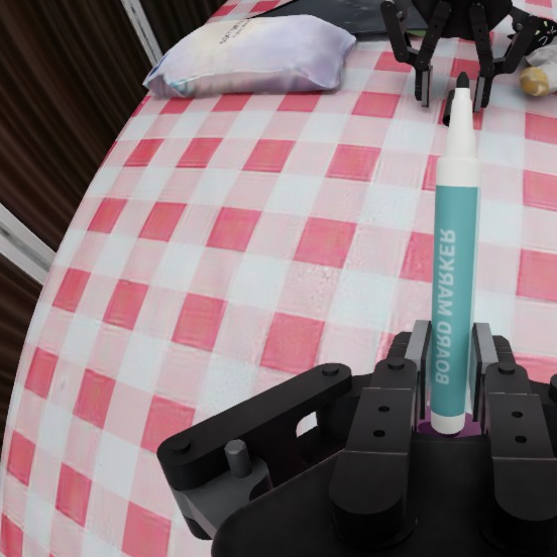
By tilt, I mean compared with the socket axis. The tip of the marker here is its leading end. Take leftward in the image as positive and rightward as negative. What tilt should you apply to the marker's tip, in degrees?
4°
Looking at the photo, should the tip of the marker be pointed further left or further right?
It should be pointed further left.
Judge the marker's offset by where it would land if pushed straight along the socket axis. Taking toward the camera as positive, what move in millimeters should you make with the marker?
-2.6 mm
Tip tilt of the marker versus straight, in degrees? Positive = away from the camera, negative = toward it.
+14°
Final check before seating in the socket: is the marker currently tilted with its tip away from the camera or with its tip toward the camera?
It is tilted with its tip 14° away from the camera.
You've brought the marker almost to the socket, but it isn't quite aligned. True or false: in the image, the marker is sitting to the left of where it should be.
False
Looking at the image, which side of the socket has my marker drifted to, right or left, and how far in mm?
Right, 3.5 mm
